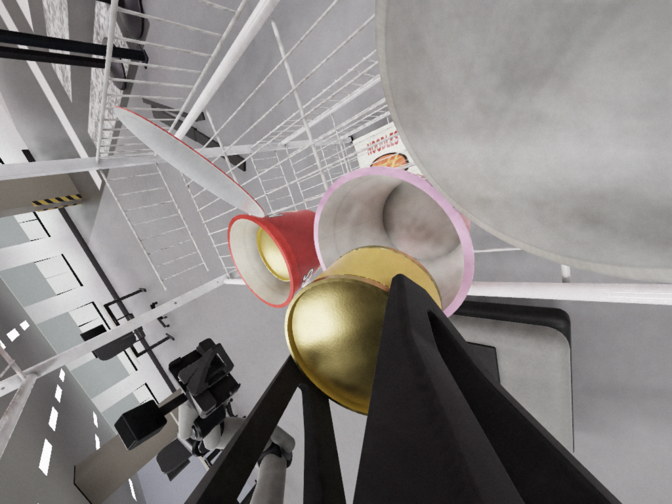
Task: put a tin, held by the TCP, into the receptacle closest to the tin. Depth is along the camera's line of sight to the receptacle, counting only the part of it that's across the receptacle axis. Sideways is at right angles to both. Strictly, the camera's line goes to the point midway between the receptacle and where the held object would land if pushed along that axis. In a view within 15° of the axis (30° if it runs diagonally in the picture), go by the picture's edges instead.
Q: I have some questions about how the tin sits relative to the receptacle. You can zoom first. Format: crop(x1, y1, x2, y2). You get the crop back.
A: crop(140, 60, 530, 450)
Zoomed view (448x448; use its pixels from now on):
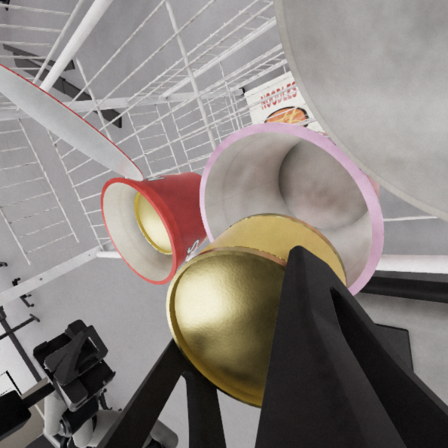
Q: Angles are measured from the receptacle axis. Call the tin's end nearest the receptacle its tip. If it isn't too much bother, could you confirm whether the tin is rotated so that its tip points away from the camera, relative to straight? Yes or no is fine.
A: Yes
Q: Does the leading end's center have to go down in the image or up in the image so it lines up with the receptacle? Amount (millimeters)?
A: 17.8 mm up
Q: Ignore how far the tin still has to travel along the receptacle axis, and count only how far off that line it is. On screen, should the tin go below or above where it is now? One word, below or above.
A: above
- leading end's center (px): (273, 277)
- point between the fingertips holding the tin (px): (240, 302)
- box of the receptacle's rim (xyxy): [204, 132, 370, 301]
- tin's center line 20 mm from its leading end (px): (260, 302)
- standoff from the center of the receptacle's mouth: 13.8 mm
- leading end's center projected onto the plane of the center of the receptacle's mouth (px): (286, 262)
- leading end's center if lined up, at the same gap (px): (257, 237)
